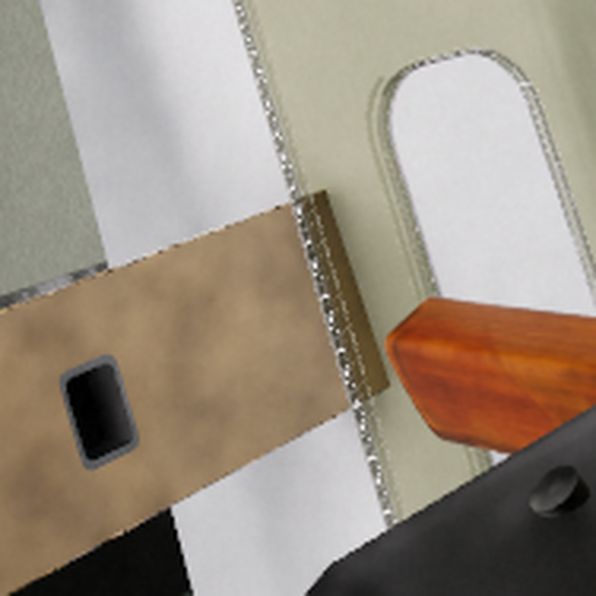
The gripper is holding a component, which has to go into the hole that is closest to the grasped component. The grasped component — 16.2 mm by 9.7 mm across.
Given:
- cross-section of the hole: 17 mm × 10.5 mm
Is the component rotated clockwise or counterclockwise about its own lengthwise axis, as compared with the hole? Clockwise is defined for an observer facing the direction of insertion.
counterclockwise

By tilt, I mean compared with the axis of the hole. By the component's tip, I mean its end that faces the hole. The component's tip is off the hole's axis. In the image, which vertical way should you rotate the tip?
Down

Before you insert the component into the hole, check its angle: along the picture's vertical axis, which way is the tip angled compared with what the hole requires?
Up
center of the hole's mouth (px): (99, 411)
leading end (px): (431, 366)
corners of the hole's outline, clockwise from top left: (63, 381), (111, 360), (135, 440), (87, 464)
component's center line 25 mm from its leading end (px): (554, 387)
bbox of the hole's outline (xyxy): [63, 360, 135, 464]
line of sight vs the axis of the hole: 20°
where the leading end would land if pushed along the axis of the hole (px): (90, 408)
